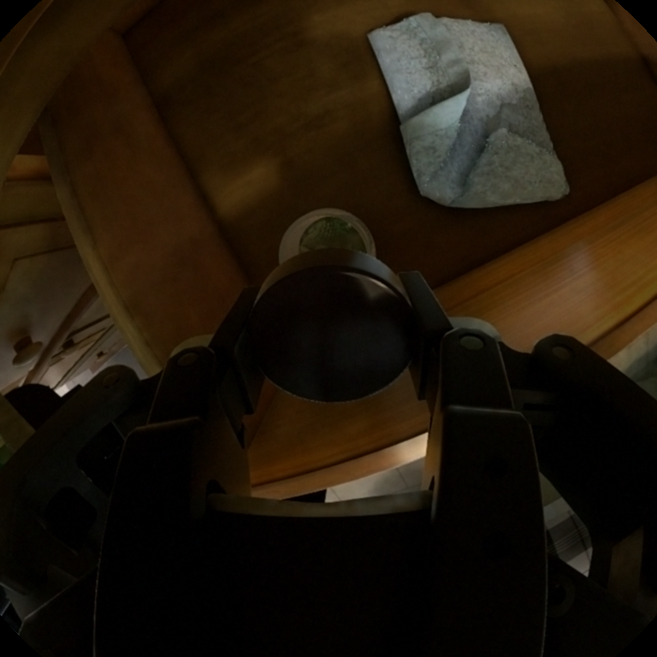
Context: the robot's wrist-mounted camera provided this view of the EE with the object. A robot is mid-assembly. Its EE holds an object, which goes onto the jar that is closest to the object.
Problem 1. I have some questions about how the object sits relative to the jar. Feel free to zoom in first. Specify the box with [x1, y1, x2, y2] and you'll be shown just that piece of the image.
[230, 90, 570, 430]
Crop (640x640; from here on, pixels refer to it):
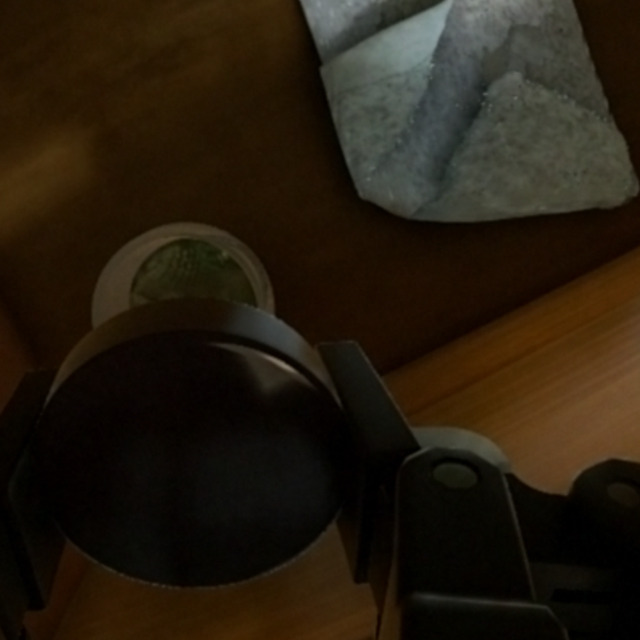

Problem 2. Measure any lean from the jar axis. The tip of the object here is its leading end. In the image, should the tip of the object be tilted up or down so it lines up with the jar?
down

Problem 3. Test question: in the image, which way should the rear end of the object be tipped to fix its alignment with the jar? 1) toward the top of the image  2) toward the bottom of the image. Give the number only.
1

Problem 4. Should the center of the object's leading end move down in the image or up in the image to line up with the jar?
Up

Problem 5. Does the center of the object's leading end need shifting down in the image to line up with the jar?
No

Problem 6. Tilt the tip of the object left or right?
Right
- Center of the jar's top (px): (178, 315)
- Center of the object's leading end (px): (193, 433)
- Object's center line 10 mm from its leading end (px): (192, 475)
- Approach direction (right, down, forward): [0.11, -0.33, 0.94]

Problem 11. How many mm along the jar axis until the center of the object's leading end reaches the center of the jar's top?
Hard to tell when looking along the axis: probably 35 to 48 mm. A look from the side would help.
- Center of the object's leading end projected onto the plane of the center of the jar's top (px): (210, 377)
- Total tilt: 17 degrees
